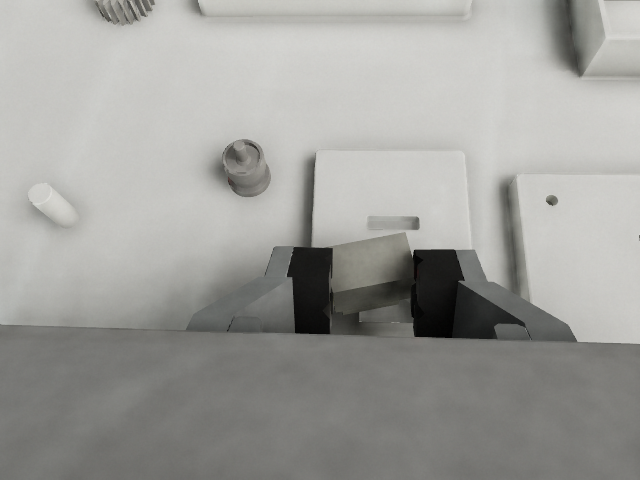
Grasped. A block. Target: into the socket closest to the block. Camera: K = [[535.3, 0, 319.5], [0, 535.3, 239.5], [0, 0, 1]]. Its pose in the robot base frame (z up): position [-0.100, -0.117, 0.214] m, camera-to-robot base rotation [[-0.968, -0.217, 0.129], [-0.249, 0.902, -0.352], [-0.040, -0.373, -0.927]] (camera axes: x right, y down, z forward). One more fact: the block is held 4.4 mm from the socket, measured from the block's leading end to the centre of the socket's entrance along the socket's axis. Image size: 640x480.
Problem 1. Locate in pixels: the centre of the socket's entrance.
(391, 305)
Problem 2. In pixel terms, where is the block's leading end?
(367, 296)
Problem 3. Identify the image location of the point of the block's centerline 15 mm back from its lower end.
(368, 278)
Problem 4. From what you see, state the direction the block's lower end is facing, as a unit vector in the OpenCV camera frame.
[0.06, 0.42, 0.90]
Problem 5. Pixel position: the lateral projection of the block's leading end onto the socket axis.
(392, 301)
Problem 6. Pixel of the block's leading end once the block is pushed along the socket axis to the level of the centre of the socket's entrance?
(367, 300)
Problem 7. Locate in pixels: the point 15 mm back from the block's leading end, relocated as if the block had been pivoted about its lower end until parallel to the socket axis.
(370, 281)
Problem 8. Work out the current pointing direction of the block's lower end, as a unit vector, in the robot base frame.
[-0.03, 0.05, -1.00]
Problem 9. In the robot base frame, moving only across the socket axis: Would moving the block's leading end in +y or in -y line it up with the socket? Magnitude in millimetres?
0.3 mm -y
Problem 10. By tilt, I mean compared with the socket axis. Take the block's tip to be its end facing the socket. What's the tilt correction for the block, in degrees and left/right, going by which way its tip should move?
2.0° left
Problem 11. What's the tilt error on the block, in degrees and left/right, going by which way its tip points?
2.0° right
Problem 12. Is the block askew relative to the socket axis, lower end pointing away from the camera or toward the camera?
Toward
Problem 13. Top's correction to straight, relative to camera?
2.8° toward the camera.
